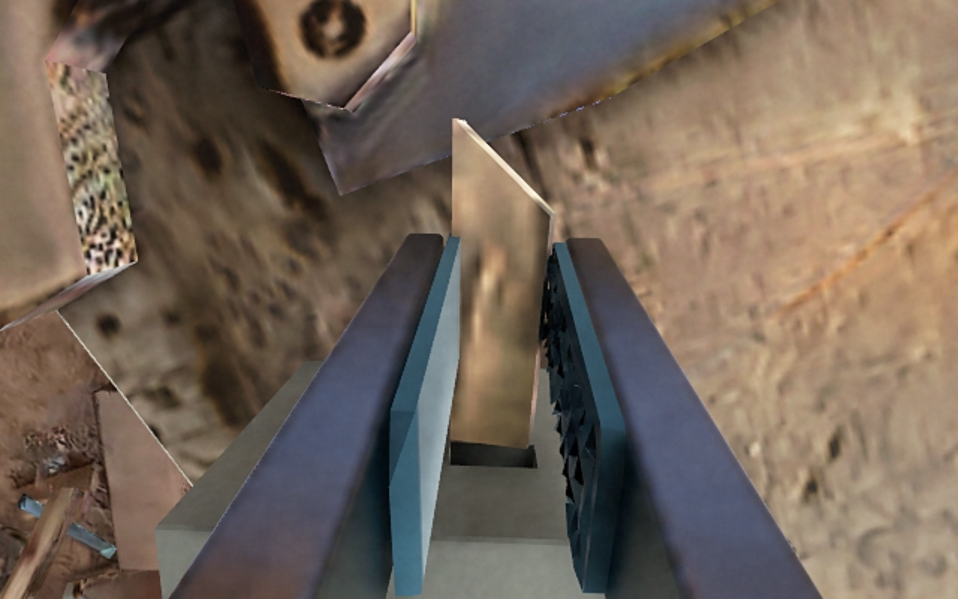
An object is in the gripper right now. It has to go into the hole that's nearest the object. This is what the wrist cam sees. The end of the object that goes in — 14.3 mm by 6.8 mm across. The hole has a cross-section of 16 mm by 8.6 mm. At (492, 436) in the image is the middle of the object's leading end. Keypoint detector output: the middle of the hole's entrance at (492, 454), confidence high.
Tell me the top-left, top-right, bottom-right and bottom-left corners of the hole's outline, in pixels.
(450, 442), (534, 445), (537, 468), (447, 465)
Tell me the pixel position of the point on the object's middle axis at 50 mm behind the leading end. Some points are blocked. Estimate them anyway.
(506, 142)
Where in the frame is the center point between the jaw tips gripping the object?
(502, 291)
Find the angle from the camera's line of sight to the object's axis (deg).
63.2 degrees
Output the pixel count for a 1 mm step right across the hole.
5.4
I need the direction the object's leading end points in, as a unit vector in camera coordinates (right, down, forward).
[-0.04, 0.97, 0.24]
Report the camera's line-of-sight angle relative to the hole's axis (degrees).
61.3 degrees
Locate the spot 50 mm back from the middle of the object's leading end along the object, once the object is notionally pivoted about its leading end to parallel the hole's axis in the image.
(504, 142)
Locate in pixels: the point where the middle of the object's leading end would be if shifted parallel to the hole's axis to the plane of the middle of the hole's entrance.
(491, 464)
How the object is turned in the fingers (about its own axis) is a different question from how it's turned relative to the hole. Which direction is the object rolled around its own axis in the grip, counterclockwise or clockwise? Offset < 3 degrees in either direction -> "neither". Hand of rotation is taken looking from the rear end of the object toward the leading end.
Clockwise
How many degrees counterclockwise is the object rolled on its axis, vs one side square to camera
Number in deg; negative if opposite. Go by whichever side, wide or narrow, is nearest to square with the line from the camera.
-11.2
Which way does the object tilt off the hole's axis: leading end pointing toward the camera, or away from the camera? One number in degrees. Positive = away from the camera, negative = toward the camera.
-0.2
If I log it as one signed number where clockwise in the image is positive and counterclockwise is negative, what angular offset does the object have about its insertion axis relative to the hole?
12.7°
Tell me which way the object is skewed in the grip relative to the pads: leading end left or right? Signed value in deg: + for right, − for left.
-1.0
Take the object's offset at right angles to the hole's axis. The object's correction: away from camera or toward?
Away from the camera.
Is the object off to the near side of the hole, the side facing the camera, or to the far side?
near
